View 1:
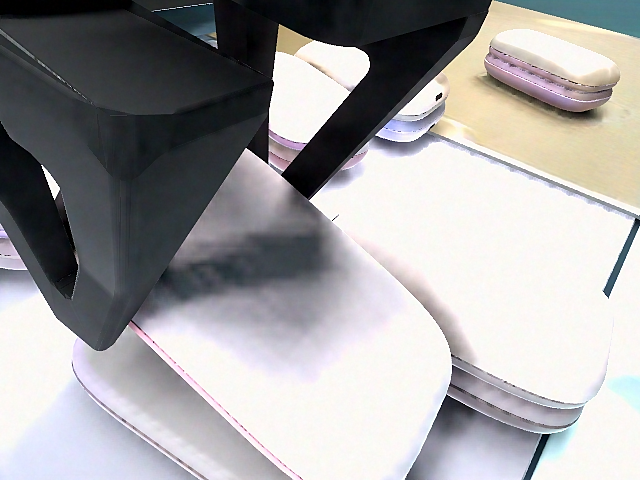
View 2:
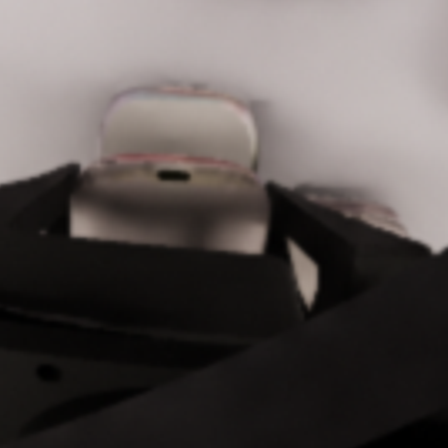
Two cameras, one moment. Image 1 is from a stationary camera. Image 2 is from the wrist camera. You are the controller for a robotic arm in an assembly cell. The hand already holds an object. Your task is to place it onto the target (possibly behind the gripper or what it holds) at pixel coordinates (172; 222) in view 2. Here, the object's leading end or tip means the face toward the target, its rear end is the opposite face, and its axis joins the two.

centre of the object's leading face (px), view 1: x=258, y=303
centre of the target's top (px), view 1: x=252, y=366
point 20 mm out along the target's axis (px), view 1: x=257, y=314
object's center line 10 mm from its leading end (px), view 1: x=275, y=280
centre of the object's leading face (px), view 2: x=166, y=259
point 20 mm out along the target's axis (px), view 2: x=169, y=250
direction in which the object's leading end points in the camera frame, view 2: [0.06, -0.66, 0.75]
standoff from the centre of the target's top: 25 mm
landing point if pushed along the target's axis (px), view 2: x=169, y=224
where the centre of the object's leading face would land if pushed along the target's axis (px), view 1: x=252, y=369

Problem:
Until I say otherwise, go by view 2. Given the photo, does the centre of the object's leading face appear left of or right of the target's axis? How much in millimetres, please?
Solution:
1 mm left

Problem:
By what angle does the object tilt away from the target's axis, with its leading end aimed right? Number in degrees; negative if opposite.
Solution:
-2

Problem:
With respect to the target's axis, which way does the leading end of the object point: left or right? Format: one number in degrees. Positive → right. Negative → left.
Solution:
-2

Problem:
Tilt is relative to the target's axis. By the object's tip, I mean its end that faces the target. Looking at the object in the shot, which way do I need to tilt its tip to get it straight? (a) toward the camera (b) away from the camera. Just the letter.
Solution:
b

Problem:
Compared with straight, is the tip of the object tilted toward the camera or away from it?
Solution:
The tip is tilted 22° toward the camera.

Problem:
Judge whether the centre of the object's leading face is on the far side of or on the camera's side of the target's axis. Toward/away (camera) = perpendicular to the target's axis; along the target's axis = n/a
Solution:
far side

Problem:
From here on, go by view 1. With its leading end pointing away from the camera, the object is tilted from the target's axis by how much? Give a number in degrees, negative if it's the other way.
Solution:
+11
